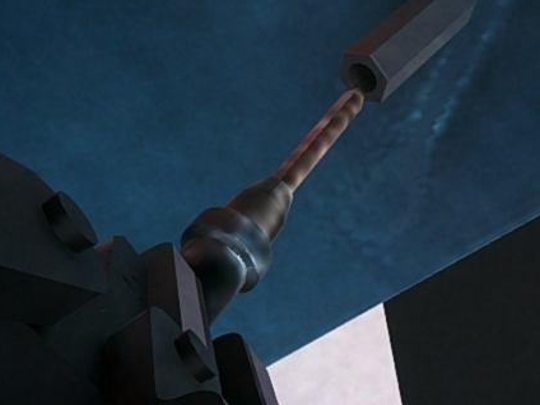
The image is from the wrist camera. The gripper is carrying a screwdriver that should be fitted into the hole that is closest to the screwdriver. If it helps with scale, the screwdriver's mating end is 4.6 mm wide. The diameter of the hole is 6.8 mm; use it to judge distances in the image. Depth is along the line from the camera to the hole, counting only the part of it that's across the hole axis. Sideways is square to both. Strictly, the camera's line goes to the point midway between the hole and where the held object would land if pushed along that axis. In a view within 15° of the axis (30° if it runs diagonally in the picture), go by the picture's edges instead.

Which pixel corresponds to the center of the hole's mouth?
[362, 78]
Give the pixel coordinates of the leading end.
[360, 91]
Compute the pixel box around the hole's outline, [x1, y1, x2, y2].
[348, 62, 376, 92]
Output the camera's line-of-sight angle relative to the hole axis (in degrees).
45.9
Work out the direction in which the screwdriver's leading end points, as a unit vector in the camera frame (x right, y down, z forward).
[0.39, -0.57, 0.73]
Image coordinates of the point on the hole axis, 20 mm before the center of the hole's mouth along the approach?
[304, 128]
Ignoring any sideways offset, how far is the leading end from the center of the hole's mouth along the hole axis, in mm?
4 mm
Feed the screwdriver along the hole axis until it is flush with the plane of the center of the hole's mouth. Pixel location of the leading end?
[369, 83]
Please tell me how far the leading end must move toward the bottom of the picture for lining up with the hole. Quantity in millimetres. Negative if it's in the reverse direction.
-2
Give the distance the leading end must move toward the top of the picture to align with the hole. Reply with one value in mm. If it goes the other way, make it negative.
+2
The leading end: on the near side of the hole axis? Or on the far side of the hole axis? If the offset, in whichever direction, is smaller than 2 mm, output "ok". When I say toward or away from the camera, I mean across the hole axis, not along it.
ok
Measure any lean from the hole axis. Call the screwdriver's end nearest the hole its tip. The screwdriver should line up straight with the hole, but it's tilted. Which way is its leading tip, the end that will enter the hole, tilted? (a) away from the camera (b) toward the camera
a
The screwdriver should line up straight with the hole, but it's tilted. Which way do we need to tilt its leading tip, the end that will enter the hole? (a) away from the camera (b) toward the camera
b
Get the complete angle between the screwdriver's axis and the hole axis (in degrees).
8.5
